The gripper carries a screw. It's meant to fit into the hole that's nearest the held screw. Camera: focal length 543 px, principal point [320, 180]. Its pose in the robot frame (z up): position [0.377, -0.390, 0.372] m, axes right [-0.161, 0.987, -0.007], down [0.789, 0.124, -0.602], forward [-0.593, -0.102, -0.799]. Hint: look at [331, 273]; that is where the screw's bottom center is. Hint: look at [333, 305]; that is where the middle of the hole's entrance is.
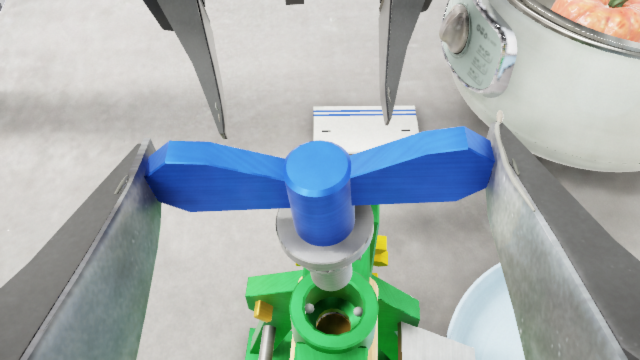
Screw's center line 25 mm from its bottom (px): [325, 230]
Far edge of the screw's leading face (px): [332, 255]
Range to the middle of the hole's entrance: 18.7 cm
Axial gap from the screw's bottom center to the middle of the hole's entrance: 29 mm
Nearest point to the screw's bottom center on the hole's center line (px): [335, 263]
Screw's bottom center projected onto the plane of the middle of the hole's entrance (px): [330, 315]

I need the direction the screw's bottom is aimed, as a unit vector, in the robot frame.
[-0.04, 0.06, -1.00]

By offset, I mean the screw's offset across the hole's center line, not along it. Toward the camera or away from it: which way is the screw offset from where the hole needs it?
Toward

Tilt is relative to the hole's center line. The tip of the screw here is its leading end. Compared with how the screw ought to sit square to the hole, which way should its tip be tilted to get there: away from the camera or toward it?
Toward it

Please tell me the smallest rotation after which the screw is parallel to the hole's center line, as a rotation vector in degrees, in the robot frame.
[-4, -2, 0]

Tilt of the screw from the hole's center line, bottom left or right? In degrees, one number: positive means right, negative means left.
+4

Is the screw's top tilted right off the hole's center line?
No

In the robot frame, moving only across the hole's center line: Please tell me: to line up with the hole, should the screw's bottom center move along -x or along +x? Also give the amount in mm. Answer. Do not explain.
4 mm -x
